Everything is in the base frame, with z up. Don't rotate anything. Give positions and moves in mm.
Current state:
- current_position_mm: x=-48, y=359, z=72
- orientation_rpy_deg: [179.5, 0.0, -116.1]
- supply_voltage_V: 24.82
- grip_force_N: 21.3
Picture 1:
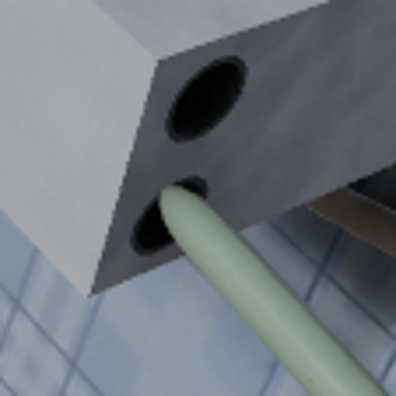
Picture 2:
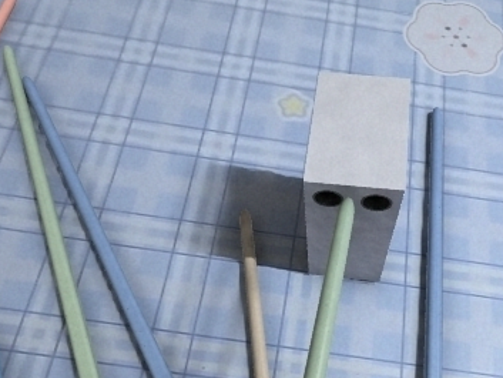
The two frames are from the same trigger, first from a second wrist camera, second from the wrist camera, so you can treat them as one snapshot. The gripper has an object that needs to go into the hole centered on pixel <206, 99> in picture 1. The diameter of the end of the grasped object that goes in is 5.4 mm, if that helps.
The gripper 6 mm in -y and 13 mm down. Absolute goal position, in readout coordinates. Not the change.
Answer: x=-48, y=353, z=59
